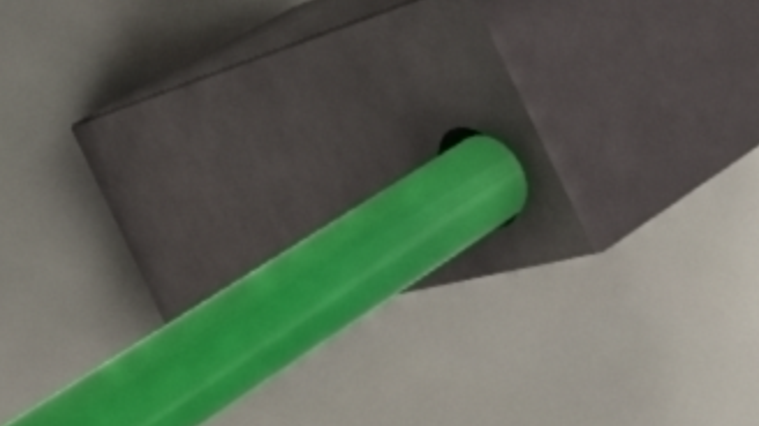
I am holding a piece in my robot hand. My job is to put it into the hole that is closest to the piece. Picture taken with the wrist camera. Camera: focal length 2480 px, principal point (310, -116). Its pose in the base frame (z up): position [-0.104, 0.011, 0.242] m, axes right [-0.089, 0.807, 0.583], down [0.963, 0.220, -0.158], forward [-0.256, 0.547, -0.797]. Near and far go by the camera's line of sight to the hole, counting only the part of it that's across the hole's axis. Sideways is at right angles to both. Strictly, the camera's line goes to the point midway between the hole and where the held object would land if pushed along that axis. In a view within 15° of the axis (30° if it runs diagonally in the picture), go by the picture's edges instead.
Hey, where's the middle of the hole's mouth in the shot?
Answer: (478, 177)

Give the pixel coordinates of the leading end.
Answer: (490, 176)

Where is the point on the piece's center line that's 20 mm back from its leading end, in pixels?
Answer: (349, 268)

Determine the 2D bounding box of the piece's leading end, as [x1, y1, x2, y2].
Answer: [455, 135, 526, 218]

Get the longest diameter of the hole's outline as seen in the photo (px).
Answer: 112

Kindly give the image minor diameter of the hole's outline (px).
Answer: 66

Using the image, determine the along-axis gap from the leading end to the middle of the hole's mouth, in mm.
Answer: 0.6

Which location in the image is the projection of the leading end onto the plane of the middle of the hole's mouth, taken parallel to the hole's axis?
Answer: (495, 174)

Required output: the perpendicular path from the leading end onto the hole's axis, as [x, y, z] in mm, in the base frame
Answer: [0.2, 0.1, -2.5]

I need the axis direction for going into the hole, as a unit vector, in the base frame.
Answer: [-0.56, 0.83, 0.00]

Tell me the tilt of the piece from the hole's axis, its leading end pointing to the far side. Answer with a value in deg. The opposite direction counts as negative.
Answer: +7

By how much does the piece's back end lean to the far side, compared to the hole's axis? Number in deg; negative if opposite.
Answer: -7

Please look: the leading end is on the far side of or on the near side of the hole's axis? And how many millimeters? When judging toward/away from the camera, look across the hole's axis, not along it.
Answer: 2.5 mm to the near side

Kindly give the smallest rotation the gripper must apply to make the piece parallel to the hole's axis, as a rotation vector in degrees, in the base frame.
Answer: [6, 4, 1]
